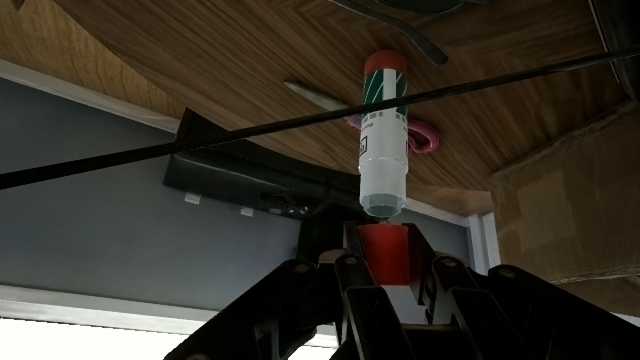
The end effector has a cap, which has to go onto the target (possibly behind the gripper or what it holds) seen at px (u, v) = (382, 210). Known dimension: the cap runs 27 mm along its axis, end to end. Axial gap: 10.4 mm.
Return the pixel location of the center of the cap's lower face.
(380, 228)
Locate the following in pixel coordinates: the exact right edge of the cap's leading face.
(408, 228)
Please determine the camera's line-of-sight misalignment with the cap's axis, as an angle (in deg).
80°
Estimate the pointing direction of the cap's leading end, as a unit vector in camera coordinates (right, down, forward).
[0.02, -0.95, 0.31]
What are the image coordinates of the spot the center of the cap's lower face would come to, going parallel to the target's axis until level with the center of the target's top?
(380, 209)
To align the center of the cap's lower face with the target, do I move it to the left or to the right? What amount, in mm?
Right, 0.6 mm
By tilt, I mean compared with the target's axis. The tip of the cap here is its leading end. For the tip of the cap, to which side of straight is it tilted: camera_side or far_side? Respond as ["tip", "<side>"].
["tip", "camera_side"]
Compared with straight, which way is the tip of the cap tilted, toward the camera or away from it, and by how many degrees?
Toward the camera, 10°
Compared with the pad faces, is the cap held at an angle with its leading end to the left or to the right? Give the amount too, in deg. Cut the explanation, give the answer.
0°
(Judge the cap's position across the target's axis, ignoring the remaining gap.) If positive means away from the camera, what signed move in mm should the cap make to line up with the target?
+2.4 mm
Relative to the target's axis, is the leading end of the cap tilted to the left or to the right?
Left
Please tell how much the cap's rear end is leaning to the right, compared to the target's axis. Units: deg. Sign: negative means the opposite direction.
+3
